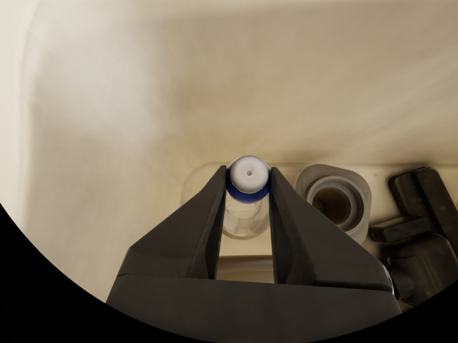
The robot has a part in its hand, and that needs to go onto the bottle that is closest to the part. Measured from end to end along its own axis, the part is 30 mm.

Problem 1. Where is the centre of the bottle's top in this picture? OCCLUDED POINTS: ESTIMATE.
(243, 197)
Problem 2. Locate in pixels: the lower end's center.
(247, 182)
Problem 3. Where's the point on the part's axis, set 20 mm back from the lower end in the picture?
(248, 176)
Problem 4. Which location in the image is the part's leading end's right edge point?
(269, 181)
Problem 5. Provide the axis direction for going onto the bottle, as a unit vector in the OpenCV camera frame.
[0.03, 0.21, 0.98]
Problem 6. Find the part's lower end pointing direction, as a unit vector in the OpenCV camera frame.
[0.05, 0.18, 0.98]
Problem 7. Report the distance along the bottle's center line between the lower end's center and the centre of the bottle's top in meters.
Can't tell exactly when looking along the axis: roughly 0.000 to 0.012 m. A look from the side would settle it.
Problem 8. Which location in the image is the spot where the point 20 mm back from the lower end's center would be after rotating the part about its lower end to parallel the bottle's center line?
(249, 175)
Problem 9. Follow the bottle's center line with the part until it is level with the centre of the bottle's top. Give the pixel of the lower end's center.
(247, 183)
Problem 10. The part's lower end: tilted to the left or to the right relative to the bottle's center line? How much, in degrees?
2° right
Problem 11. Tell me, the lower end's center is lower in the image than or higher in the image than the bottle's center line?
higher
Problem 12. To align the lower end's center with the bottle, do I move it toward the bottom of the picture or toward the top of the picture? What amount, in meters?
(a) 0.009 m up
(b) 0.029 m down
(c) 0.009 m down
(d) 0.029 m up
c
